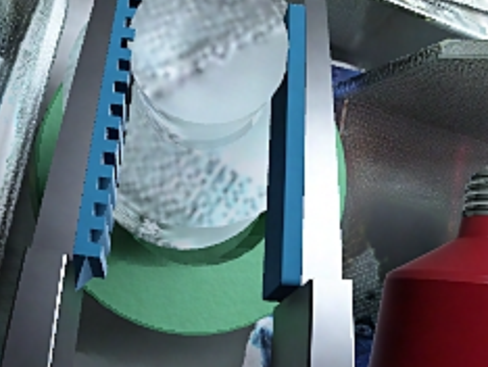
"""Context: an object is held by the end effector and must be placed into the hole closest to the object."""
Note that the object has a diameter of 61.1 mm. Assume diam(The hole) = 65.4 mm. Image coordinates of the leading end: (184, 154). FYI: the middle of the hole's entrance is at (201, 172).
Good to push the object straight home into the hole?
Not yet. Tilt the object's back end 7° toward the bottom of the picture and 12° further from the camera, pivoting on its leading end. Shift the object 7.6 mm toward the bottom of the picture and 8.0 mm further from the camera. Then slide it straight in.
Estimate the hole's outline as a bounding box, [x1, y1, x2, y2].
[107, 80, 288, 266]
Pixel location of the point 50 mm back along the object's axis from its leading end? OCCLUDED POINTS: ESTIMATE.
(191, 121)
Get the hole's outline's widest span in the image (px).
187 px
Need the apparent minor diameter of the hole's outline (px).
178 px
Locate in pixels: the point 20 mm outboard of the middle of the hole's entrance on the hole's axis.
(219, 166)
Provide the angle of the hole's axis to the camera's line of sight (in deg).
18°
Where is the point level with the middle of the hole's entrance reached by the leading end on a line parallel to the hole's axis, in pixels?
(172, 159)
